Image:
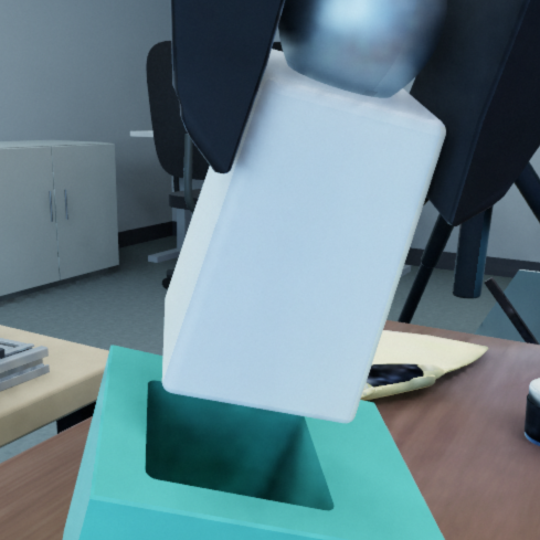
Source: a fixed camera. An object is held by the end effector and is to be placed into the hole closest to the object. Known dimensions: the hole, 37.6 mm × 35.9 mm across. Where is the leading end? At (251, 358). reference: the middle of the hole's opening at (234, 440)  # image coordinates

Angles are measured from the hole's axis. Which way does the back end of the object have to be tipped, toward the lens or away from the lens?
Away from the lens
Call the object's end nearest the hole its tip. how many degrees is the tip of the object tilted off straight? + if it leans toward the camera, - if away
-6°
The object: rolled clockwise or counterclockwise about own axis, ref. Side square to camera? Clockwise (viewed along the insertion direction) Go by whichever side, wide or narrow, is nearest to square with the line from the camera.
Counterclockwise
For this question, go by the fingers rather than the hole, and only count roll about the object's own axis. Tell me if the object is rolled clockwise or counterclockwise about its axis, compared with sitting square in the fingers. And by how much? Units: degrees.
0°
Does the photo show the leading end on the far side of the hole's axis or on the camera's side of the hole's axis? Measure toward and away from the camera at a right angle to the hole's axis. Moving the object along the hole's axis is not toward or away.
Far side
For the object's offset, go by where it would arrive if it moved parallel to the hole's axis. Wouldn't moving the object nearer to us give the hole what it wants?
Yes
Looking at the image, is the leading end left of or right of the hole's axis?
Left
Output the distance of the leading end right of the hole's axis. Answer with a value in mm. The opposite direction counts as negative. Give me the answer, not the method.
-2
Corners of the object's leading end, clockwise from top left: (163, 298), (321, 330), (354, 428), (160, 394)
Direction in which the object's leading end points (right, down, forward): [-0.26, 0.82, 0.51]
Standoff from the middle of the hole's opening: 18 mm
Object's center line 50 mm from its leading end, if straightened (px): (339, 109)
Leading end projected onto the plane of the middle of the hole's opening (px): (226, 430)
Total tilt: 6°
